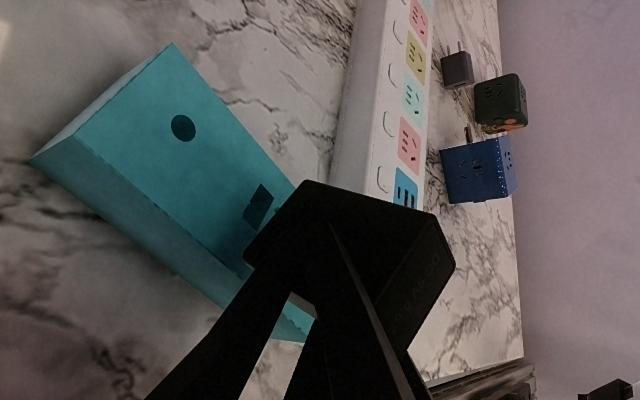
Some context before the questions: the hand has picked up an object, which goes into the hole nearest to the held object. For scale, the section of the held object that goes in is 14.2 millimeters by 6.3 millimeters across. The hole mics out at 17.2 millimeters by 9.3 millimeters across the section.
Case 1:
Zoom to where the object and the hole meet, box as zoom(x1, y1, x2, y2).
zoom(190, 170, 330, 310)
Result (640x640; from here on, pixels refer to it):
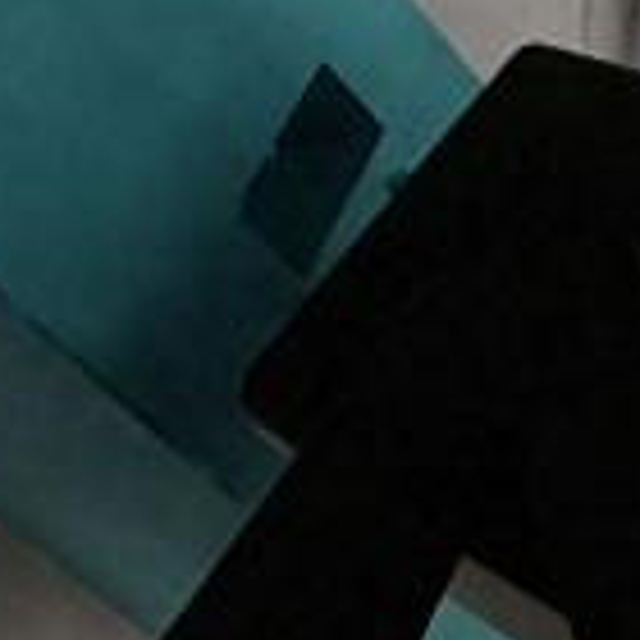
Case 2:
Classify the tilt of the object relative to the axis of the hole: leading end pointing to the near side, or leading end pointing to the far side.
Far side
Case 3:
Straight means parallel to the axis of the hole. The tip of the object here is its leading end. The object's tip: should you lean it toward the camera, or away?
toward
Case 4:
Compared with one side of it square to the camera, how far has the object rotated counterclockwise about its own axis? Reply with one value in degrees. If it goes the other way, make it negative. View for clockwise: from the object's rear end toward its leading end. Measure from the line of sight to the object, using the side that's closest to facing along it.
-19
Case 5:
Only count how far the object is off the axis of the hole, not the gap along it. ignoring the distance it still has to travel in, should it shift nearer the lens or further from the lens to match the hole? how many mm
further from the lens, 5 mm
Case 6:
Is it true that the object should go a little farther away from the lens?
Yes
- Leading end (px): [349, 251]
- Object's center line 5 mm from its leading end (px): [385, 267]
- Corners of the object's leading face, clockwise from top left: [387, 165], [420, 205], [310, 337], [273, 299]
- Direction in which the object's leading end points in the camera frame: [-0.67, -0.22, 0.71]
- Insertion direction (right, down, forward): [-0.78, 0.13, 0.62]
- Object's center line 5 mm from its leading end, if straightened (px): [393, 245]
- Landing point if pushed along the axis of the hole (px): [280, 259]
